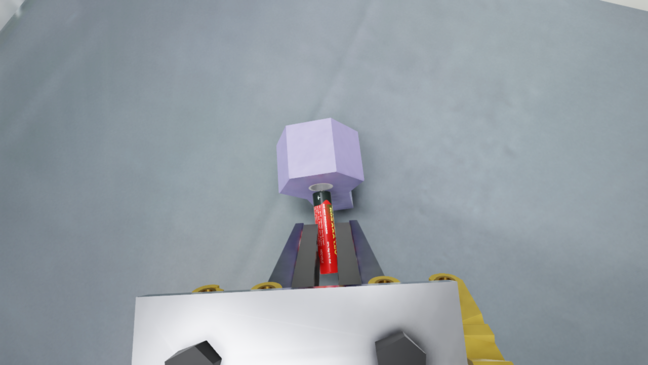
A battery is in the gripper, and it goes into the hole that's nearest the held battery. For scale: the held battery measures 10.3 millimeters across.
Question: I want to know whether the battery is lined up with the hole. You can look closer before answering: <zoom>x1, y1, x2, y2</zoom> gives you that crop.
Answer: <zoom>270, 170, 370, 270</zoom>
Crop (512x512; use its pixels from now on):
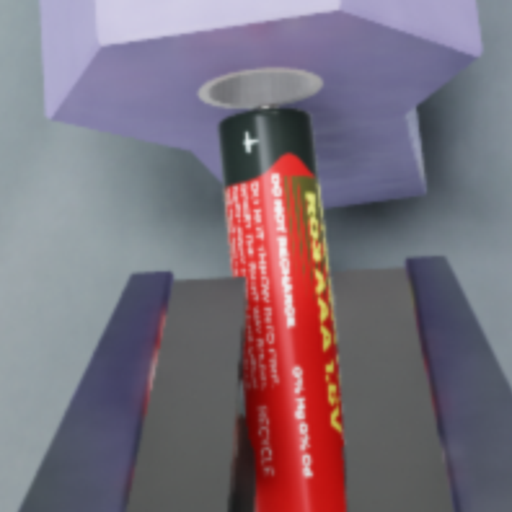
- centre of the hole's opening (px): [260, 89]
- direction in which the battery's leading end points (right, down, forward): [-0.10, -0.97, 0.24]
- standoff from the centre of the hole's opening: 2.4 mm
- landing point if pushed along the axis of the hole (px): [261, 87]
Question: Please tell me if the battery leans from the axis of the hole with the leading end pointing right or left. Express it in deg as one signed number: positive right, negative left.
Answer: -1
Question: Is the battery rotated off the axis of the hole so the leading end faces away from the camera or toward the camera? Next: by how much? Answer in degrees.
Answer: 5° toward
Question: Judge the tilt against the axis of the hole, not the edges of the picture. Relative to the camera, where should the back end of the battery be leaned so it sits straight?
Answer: Toward the camera
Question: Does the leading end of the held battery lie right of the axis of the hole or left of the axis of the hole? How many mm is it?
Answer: 0.1 mm right
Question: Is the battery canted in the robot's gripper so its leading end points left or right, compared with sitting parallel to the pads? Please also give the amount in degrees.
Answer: 3° left
